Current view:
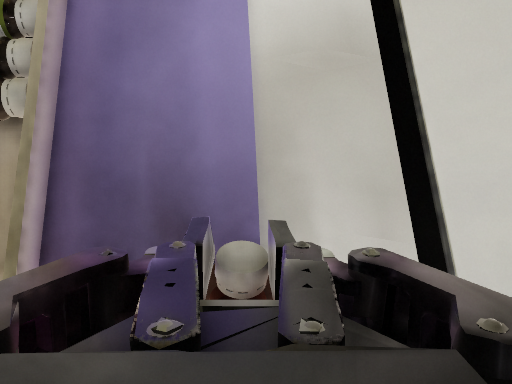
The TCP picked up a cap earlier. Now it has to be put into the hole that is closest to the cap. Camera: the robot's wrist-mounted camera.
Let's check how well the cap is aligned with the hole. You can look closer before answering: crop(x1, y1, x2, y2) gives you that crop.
crop(180, 250, 280, 350)
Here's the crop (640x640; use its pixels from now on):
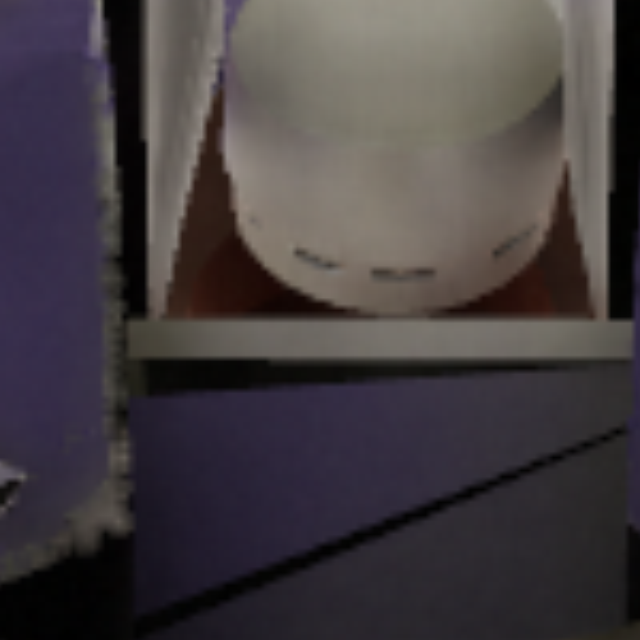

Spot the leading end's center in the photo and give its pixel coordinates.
(393, 201)

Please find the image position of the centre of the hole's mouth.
(371, 312)

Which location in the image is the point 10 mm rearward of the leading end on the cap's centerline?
(397, 81)

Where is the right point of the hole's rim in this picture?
(553, 315)

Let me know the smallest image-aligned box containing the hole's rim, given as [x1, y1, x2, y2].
[188, 186, 551, 452]

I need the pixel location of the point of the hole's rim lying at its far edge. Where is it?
(374, 185)

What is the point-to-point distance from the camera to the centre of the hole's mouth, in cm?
18.6 cm

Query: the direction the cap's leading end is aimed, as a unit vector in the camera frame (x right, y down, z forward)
[-0.04, 0.86, 0.51]

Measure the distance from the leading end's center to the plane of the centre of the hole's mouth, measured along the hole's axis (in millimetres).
2.6

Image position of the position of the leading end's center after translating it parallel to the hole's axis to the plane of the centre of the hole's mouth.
(393, 230)

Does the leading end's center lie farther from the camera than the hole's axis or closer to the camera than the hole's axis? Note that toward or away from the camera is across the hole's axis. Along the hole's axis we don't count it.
farther

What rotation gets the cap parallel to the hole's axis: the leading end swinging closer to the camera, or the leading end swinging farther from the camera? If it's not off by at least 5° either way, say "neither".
neither

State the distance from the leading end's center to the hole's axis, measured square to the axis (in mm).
7.4
